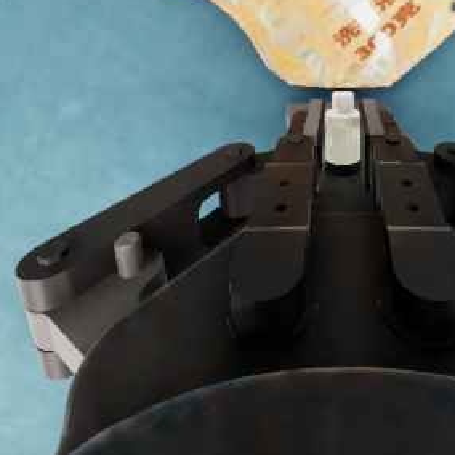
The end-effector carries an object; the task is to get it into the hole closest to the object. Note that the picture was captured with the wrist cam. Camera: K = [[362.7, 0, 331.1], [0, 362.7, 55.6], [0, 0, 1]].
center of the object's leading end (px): (342, 159)
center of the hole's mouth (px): (341, 164)
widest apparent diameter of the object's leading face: 35 px
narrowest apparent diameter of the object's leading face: 12 px
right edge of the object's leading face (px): (360, 159)
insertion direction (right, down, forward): [-0.01, 0.96, 0.29]
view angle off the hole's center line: 57°
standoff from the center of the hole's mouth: 0.4 cm
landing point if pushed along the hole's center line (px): (342, 166)
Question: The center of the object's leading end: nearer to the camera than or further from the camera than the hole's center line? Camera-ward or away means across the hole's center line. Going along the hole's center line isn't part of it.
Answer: nearer
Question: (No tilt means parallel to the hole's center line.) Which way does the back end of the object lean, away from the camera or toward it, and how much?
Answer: Away from the camera, 13 degrees.
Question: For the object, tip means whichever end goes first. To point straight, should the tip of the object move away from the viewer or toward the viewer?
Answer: away
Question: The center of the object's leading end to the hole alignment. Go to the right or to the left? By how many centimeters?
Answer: 0.0 cm
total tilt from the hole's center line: 13°
